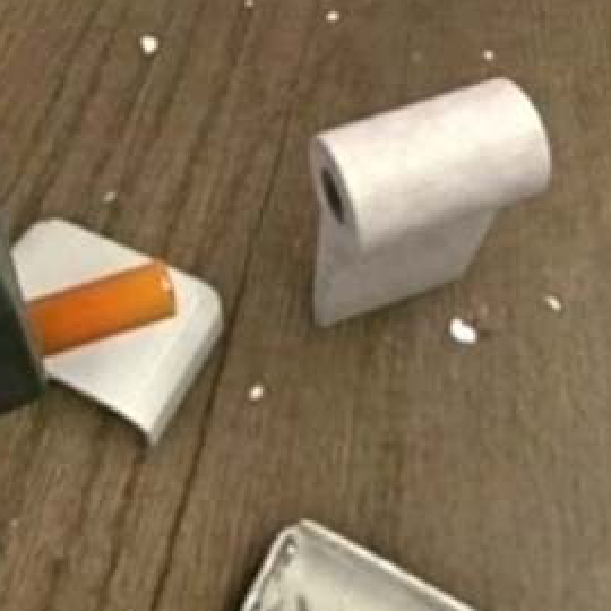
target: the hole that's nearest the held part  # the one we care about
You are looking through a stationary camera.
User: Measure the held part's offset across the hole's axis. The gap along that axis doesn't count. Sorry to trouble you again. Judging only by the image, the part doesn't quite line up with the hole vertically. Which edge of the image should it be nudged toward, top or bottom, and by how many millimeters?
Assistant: Top, 6.1 mm
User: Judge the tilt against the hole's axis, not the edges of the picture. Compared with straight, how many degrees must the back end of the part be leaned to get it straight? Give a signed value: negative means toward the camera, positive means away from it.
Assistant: -6°
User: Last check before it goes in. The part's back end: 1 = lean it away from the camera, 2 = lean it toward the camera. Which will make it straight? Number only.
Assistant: 2
